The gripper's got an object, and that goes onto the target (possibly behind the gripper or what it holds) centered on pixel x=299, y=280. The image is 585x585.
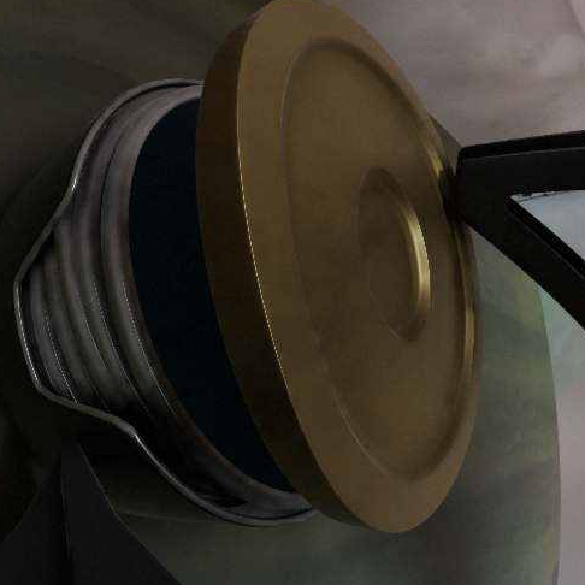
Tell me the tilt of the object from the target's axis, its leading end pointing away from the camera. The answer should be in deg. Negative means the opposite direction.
0
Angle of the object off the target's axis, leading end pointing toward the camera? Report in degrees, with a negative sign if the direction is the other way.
0
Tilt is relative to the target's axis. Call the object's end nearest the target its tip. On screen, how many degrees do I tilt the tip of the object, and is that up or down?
7°, down
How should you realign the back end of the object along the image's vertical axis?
Tilt it up
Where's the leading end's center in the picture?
[374, 257]
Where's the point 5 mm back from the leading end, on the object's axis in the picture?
[395, 253]
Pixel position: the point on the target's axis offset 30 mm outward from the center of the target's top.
[407, 242]
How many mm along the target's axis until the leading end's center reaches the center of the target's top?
22 mm
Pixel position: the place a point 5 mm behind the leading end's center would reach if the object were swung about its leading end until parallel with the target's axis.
[394, 251]
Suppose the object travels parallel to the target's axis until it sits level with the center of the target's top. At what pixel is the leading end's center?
[298, 284]
